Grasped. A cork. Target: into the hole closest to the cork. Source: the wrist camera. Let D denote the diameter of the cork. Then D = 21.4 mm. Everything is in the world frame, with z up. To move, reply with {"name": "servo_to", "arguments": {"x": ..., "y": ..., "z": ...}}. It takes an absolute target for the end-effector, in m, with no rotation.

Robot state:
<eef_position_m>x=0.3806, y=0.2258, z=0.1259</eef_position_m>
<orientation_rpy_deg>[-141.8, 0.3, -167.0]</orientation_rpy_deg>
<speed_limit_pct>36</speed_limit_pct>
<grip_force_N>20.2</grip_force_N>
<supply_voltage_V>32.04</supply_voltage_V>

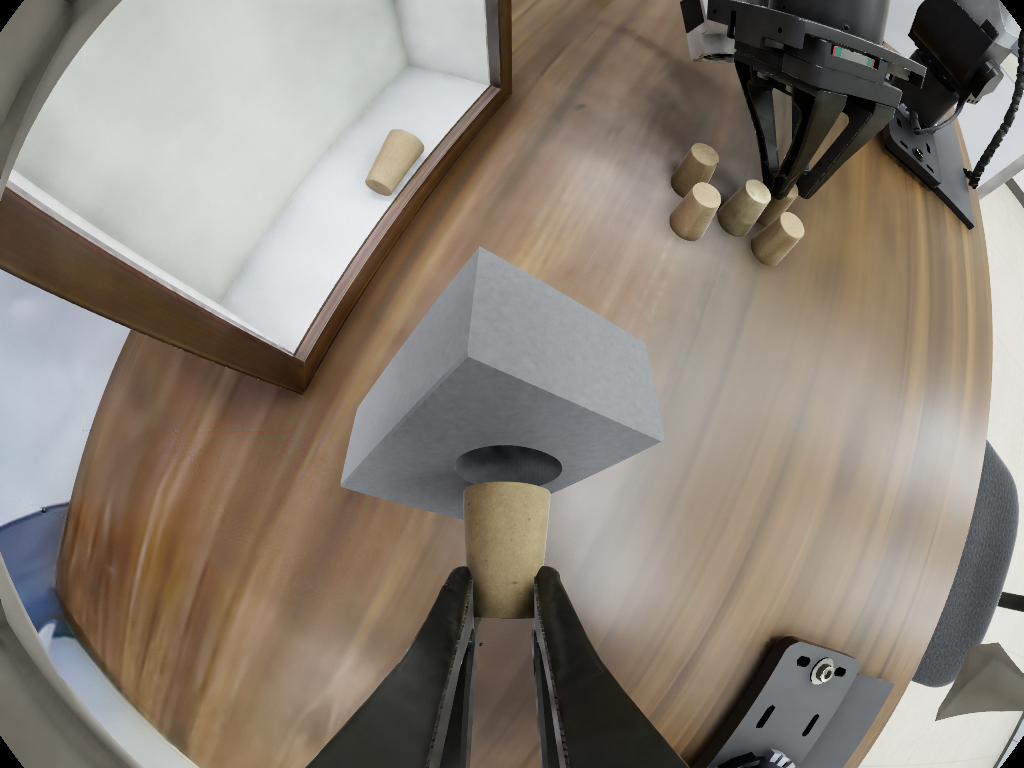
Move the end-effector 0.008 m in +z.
{"name": "servo_to", "arguments": {"x": 0.3806, "y": 0.2258, "z": 0.1339}}

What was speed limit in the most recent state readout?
36%
